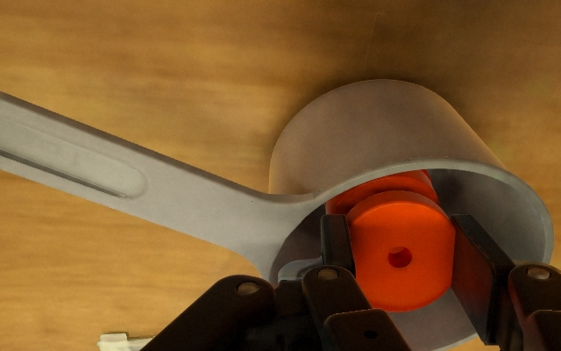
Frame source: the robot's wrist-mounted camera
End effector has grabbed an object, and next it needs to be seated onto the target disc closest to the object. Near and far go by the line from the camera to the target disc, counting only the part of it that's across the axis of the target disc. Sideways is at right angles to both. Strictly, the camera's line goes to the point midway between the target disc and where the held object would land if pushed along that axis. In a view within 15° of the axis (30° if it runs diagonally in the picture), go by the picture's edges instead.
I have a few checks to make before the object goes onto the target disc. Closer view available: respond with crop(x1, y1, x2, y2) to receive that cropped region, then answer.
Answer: crop(250, 131, 470, 351)
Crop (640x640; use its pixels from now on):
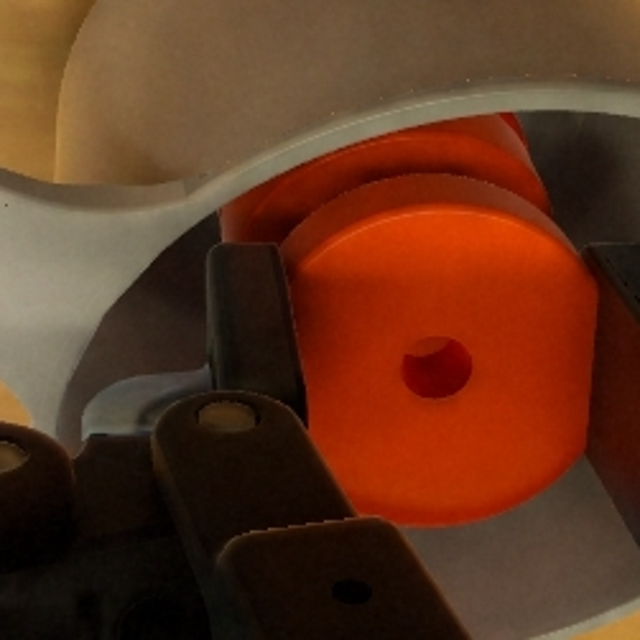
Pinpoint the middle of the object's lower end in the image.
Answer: (418, 331)
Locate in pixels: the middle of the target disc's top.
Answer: (394, 264)
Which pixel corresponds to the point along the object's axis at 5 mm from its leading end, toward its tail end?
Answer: (426, 351)
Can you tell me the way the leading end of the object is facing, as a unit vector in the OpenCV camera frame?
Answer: [0.04, -0.32, 0.95]
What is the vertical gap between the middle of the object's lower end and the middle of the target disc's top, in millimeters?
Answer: 10.8 mm
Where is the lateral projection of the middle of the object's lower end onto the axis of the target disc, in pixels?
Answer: (417, 331)
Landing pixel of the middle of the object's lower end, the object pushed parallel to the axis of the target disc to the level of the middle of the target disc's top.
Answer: (395, 263)
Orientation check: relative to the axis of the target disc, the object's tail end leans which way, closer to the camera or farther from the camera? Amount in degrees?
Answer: closer, 20°
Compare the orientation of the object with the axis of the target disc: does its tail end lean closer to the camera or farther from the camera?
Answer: closer
